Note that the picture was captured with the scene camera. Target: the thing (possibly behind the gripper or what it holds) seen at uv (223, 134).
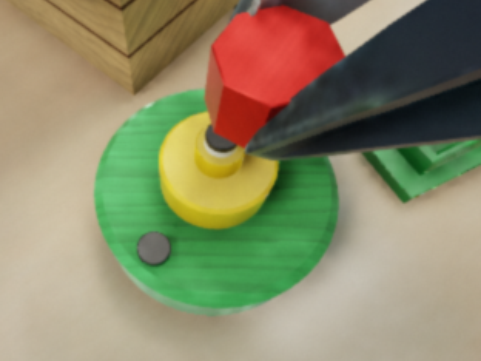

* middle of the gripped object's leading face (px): (258, 106)
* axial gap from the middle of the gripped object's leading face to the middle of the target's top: 10.3 mm
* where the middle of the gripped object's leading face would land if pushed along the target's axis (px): (248, 135)
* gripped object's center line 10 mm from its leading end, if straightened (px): (270, 71)
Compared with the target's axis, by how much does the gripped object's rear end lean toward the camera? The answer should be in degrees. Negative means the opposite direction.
0
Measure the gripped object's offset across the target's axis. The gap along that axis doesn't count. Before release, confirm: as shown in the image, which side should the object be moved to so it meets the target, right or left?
Left
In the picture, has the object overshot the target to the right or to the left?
It has overshot to the right.
